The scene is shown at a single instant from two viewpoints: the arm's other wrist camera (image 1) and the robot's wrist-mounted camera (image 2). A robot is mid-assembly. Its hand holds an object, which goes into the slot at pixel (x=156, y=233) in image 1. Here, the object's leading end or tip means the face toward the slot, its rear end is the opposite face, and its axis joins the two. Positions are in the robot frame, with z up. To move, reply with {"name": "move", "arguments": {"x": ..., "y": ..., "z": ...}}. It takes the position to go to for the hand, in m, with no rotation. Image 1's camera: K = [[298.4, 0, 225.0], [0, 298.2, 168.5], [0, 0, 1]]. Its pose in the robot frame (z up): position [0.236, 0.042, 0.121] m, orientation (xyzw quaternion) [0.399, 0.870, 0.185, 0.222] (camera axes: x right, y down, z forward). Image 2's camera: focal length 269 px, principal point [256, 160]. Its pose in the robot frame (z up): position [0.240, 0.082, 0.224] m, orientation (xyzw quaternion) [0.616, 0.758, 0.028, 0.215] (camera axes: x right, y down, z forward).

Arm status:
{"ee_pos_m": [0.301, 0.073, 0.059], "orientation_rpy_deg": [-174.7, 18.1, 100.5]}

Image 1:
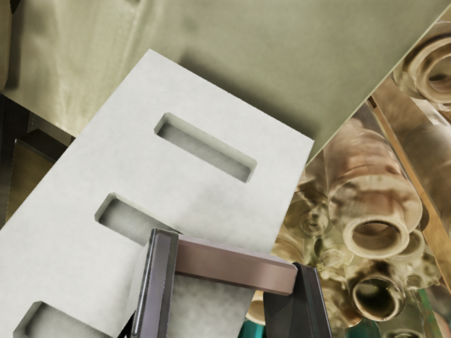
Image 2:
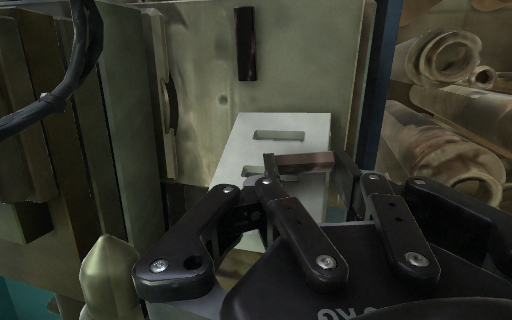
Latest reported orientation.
[-174.7, 18.1, 100.5]

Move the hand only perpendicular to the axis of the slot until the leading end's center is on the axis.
{"name": "move", "arguments": {"x": 0.307, "y": 0.051, "z": 0.061}}
